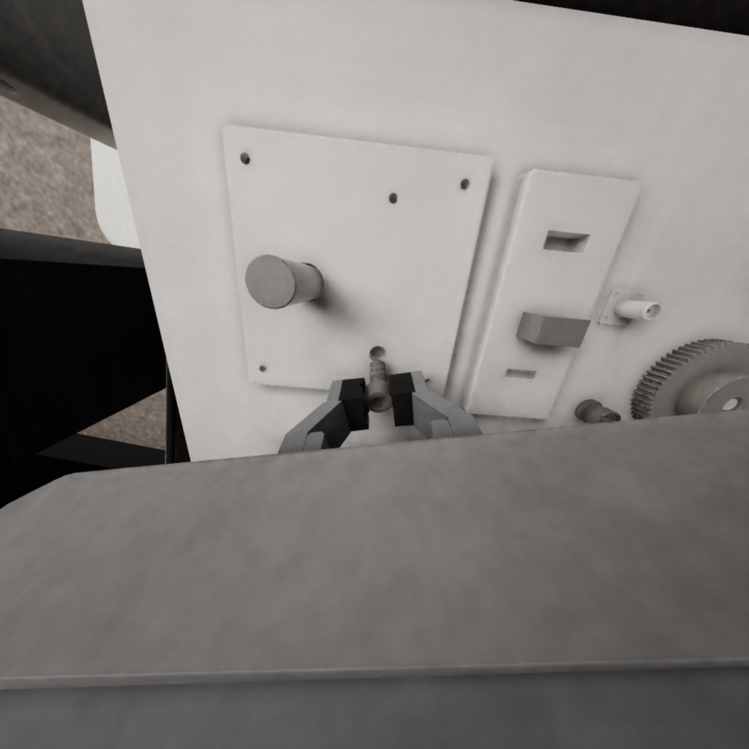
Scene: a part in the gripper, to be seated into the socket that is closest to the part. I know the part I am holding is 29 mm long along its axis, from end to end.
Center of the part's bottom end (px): [377, 365]
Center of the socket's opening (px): [377, 354]
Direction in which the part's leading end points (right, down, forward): [-0.01, -0.60, 0.80]
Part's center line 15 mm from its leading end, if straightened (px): [378, 375]
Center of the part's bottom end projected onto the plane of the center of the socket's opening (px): [377, 363]
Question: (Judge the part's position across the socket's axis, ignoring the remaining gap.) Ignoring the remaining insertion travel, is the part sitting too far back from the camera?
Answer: Yes.
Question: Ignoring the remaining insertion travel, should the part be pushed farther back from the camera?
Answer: No.
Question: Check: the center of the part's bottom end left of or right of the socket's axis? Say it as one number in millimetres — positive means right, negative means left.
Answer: -0.6
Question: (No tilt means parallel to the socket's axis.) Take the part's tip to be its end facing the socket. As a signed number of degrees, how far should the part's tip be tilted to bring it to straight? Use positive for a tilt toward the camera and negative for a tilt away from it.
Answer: -16°
